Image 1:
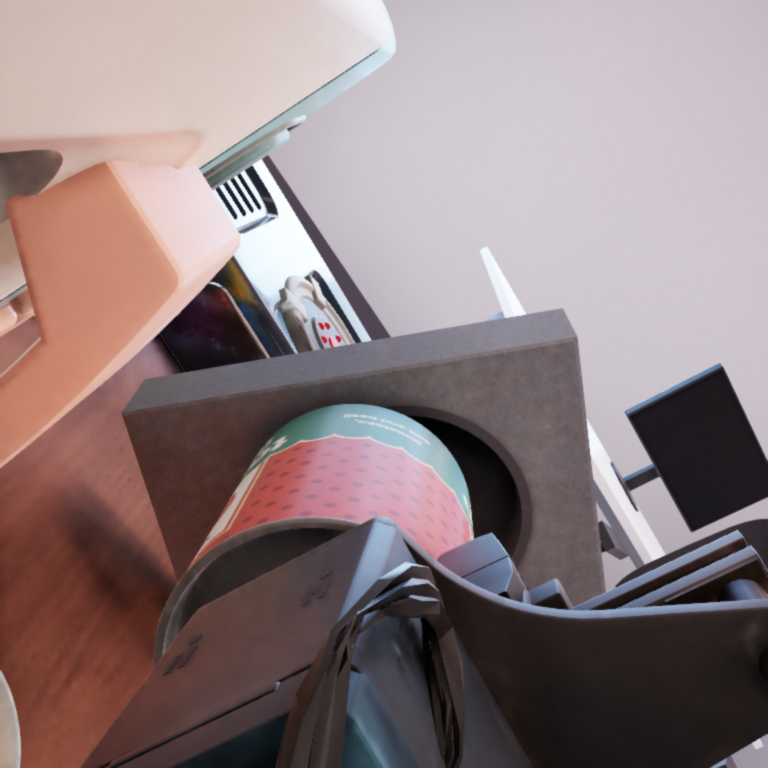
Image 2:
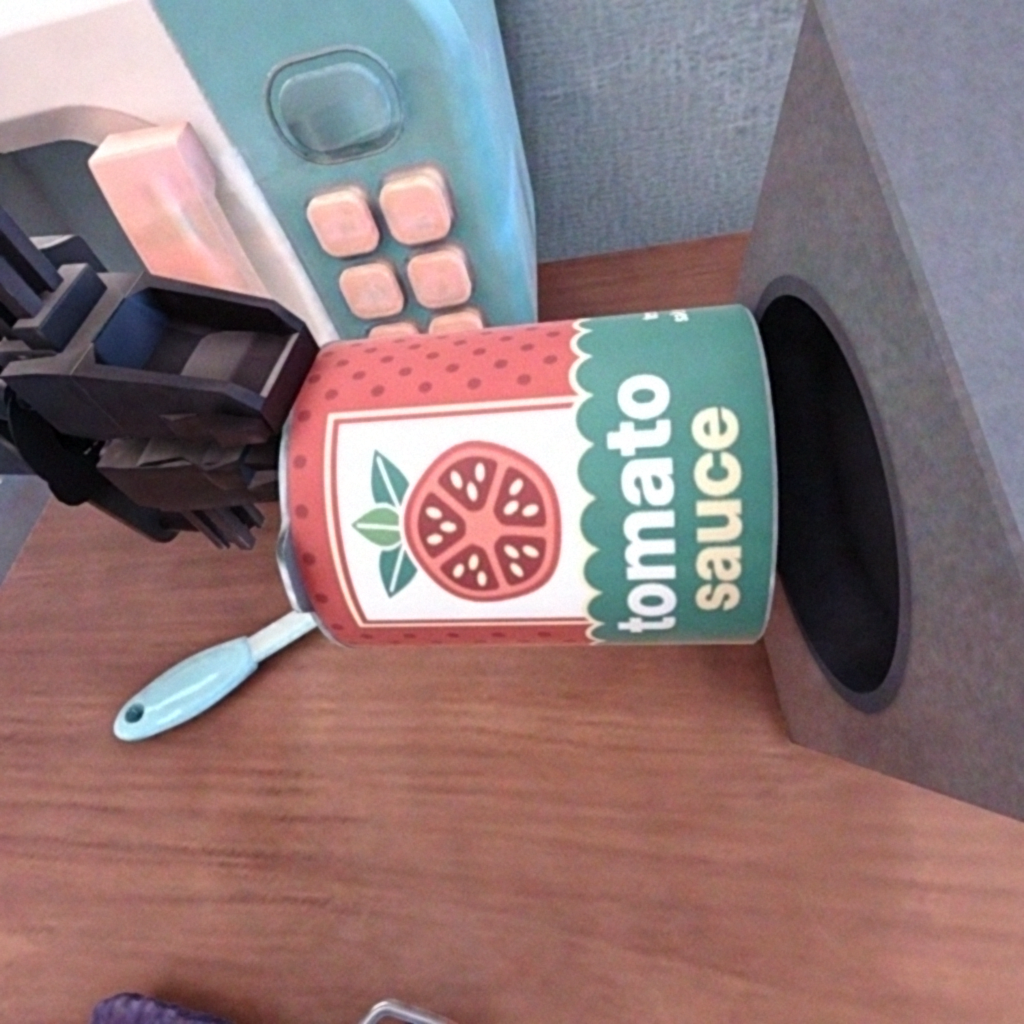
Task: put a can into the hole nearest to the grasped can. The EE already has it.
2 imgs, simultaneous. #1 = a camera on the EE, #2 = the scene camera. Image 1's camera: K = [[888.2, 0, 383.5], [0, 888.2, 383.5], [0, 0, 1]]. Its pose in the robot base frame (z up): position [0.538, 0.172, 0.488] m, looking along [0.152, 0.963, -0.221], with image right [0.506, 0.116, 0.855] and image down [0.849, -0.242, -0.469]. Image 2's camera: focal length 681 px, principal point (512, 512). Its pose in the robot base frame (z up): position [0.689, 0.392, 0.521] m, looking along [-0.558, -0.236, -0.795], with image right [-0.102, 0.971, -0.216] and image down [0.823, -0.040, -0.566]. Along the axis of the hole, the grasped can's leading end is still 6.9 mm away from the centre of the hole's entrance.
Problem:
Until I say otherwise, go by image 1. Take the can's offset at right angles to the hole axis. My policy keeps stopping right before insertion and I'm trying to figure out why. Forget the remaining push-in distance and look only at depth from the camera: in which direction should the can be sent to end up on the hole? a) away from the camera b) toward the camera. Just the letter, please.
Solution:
a
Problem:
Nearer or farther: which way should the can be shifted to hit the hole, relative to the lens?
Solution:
Farther
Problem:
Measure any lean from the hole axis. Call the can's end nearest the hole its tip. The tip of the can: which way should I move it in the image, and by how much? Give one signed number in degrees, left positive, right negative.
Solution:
2°
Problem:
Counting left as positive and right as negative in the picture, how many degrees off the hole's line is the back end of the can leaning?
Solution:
2°
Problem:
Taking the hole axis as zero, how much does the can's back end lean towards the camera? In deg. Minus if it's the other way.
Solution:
+8
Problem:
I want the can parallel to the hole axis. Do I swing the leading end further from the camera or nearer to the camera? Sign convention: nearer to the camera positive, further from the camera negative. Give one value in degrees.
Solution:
+8
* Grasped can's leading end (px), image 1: (355, 513)
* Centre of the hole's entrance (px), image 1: (405, 520)
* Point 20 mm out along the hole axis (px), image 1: (405, 560)
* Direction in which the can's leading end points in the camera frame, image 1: [0.06, -0.25, 0.97]
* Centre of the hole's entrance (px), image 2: (807, 494)
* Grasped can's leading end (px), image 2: (744, 475)
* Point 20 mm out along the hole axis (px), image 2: (691, 515)
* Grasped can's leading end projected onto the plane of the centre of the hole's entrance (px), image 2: (779, 468)
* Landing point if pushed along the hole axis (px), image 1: (356, 501)
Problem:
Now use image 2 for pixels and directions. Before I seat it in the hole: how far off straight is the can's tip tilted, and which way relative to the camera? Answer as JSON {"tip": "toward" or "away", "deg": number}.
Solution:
{"tip": "toward", "deg": 3}
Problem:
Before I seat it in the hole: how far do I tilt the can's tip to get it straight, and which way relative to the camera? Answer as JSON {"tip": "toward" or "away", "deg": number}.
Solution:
{"tip": "away", "deg": 3}
